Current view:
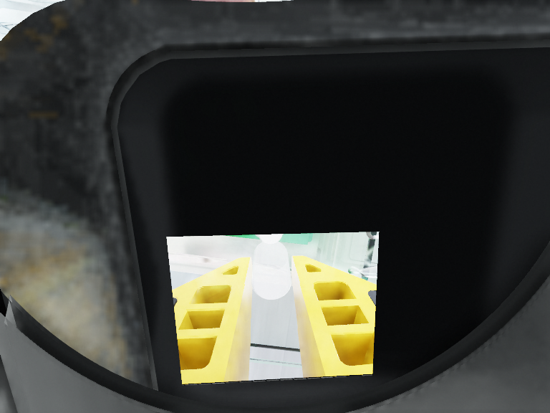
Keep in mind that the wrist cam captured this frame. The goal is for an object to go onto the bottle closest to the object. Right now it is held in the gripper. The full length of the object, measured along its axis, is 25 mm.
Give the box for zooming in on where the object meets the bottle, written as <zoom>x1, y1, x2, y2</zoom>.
<zoom>210, 210, 310, 310</zoom>
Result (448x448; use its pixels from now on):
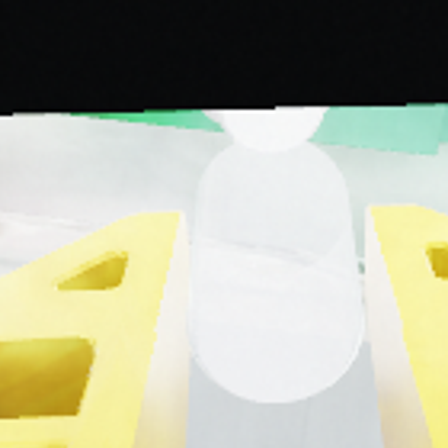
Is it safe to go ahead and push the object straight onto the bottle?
No. Swing the object's back end 9.8° up in the image, pivoting on its leading end. Move the object 8 mm up in the image. Then push it straight on.
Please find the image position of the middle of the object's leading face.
(271, 206)
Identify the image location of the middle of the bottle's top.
(270, 104)
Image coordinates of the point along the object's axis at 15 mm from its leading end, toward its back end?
(273, 276)
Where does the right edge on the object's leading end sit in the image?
(348, 205)
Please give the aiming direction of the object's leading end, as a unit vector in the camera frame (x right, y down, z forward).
[-0.03, -0.28, 0.96]
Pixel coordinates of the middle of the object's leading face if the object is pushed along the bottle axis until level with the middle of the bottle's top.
(270, 169)
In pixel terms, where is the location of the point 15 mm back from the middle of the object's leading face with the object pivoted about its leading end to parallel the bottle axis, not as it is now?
(273, 251)
